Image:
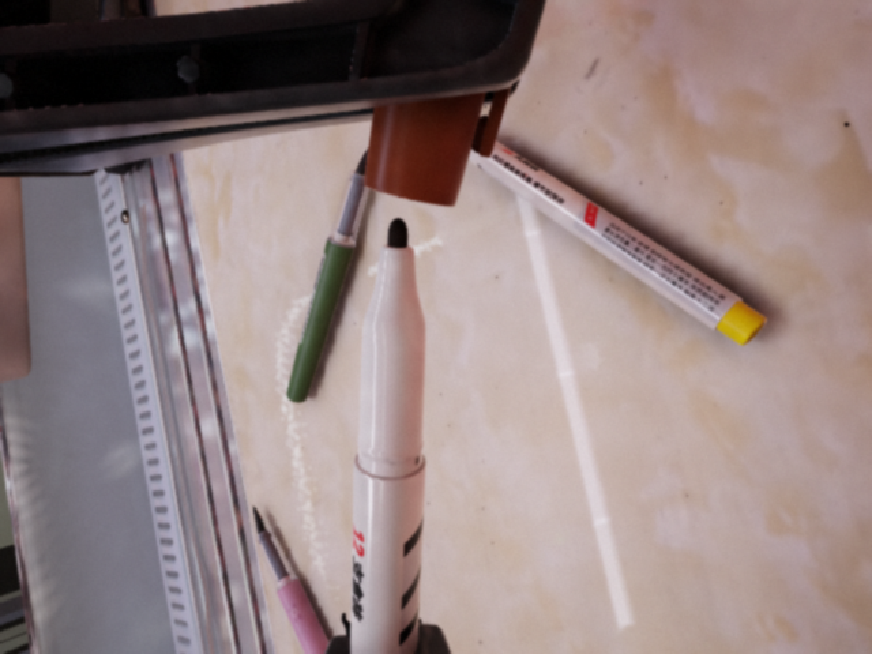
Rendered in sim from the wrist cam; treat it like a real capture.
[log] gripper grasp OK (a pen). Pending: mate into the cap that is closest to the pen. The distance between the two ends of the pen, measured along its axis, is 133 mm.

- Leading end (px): (398, 218)
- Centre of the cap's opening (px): (409, 196)
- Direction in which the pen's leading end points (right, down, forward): [0.05, -0.95, -0.30]
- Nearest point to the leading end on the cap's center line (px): (404, 221)
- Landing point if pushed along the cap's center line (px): (403, 193)

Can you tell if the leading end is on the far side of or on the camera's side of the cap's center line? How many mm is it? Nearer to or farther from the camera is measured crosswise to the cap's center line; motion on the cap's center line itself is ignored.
Hard to tell from this view: probably between 0 mm and 11 mm to the far side. I'd look again from closer, or from another side.

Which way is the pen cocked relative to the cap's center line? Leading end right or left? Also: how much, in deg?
10° left

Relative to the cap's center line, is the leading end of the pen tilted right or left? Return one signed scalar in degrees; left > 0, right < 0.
10

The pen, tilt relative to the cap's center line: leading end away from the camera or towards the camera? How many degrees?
0°

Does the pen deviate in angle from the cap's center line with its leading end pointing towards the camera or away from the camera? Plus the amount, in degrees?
0°

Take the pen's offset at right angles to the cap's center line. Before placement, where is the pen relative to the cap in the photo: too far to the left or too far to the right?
It's too far to the left.

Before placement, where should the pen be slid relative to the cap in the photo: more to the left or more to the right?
It should be slid more to the right.
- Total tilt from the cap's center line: 10°
